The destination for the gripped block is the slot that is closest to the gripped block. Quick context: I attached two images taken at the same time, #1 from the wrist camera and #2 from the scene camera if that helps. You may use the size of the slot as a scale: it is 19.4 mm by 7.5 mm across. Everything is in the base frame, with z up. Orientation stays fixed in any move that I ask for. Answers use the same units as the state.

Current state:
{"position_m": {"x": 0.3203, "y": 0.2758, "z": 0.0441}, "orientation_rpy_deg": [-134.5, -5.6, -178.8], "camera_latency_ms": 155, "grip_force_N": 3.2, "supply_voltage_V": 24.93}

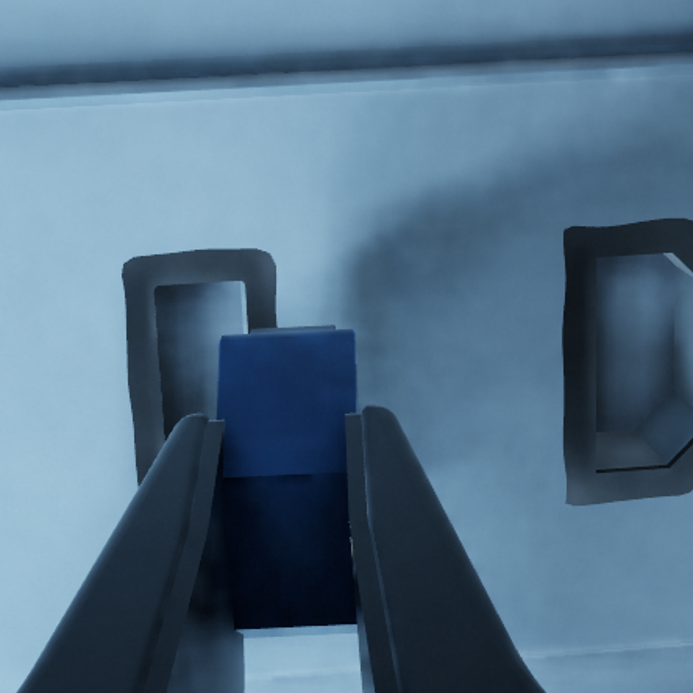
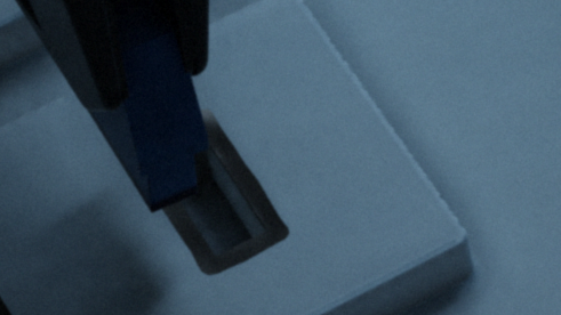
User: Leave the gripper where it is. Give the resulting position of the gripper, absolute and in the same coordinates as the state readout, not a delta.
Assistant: {"x": 0.3203, "y": 0.2758, "z": 0.0441}

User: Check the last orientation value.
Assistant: [-134.5, -5.6, -178.8]
